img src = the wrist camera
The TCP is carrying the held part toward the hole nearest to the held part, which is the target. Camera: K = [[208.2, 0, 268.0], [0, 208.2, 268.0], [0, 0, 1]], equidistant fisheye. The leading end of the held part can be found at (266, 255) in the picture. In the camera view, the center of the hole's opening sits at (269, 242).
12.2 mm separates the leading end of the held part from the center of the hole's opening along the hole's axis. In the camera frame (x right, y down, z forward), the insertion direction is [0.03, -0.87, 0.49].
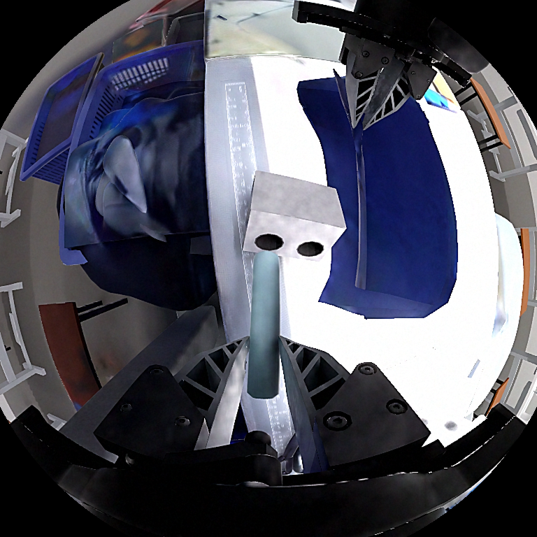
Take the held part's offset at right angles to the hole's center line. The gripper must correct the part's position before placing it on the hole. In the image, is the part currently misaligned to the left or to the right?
To the left
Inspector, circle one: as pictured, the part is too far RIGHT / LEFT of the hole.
Left
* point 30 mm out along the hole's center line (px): (267, 279)
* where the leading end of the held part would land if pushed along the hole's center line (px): (267, 241)
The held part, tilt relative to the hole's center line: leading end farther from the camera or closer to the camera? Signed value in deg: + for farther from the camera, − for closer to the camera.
0.5
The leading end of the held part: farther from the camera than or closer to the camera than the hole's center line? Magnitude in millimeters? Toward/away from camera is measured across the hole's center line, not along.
1.6 mm closer
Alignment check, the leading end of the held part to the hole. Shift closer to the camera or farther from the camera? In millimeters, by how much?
1.6 mm farther
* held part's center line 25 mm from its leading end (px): (265, 288)
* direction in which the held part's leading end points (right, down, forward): [0.02, -0.87, 0.50]
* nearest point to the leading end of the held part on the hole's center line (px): (268, 256)
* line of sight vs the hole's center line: 53.7 deg
